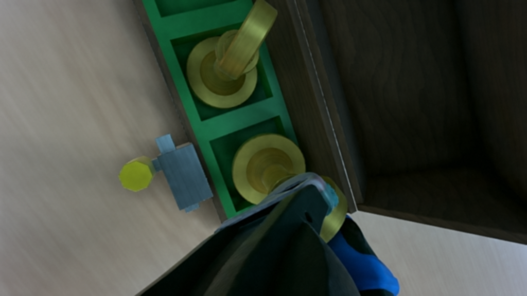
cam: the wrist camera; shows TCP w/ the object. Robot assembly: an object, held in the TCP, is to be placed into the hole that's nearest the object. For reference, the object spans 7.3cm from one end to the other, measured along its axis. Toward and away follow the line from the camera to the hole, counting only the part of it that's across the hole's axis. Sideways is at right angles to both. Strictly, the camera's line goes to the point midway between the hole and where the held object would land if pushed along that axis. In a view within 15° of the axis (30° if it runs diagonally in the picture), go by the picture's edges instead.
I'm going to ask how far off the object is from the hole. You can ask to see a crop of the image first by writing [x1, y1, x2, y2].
[110, 16, 390, 296]
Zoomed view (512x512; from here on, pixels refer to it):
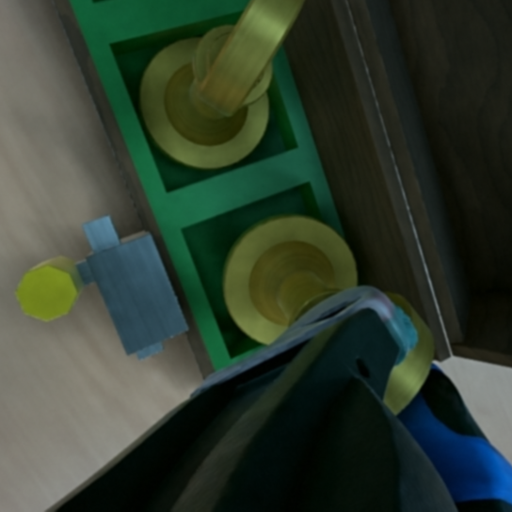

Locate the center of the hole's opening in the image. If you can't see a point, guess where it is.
[270, 268]

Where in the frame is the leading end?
[288, 278]

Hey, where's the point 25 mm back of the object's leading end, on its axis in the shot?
[308, 303]

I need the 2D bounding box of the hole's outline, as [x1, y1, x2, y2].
[179, 180, 351, 360]

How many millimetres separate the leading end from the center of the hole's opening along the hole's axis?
5.8 mm

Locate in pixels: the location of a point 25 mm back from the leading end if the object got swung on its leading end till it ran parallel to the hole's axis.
[320, 292]

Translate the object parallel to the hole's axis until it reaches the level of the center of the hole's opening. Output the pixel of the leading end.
[282, 276]

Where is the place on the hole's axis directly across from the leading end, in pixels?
[276, 271]

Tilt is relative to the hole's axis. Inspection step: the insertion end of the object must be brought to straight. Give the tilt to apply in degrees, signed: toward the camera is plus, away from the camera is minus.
4°

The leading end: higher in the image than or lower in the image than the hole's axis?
Lower

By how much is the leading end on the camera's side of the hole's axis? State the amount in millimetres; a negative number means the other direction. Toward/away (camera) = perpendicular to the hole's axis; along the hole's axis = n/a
-4.6

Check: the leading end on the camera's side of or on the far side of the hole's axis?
Far side

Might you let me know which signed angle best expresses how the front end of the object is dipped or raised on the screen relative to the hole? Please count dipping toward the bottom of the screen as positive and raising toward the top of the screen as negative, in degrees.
-8°
